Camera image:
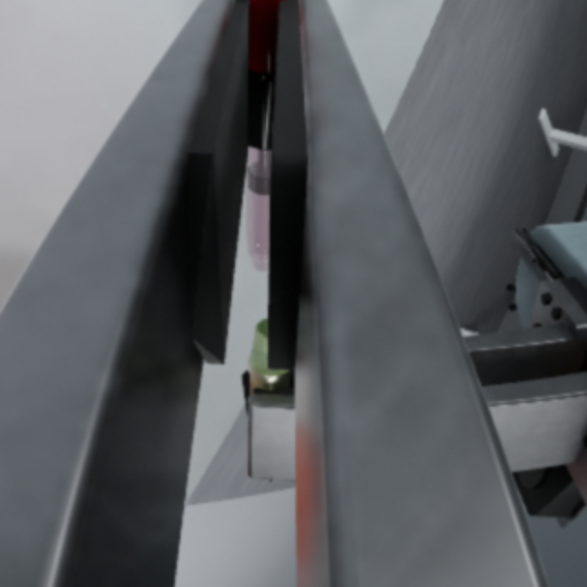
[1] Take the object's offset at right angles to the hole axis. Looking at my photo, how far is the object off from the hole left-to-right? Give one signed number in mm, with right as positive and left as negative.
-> -2.5 mm

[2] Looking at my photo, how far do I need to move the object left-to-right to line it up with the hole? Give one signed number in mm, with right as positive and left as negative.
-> +2.5 mm

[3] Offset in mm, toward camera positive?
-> 4.5 mm

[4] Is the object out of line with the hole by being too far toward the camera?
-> Yes

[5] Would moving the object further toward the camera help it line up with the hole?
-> No

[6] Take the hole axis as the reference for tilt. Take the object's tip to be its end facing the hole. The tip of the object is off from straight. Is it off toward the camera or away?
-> away

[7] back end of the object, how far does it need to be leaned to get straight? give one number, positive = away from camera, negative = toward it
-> +11°

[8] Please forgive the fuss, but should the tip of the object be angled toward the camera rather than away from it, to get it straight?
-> Yes
